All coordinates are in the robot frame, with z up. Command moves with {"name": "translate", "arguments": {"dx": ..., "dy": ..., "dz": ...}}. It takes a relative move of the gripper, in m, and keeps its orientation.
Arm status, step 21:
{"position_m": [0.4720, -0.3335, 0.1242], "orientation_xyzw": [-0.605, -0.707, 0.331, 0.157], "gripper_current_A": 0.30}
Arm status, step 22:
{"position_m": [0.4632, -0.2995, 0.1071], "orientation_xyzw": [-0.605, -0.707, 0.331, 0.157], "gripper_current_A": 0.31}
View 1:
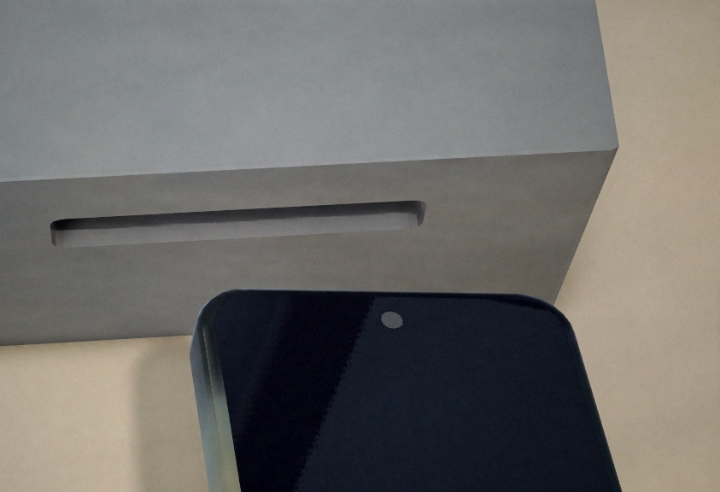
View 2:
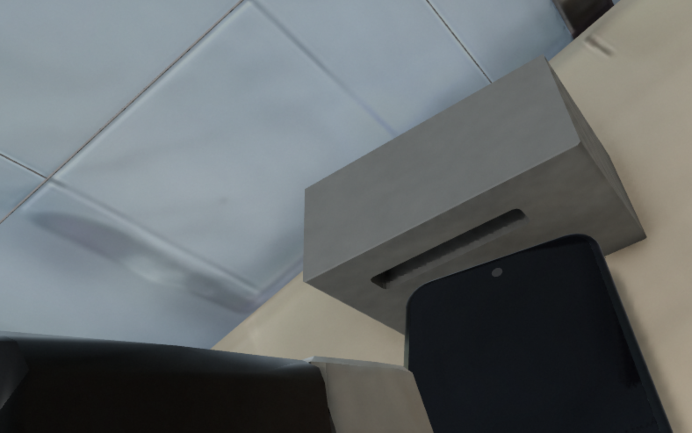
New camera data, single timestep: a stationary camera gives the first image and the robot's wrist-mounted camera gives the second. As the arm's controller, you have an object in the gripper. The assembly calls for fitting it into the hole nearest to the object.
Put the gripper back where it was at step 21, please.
{"name": "translate", "arguments": {"dx": 0.0088, "dy": -0.0340, "dz": 0.0171}}
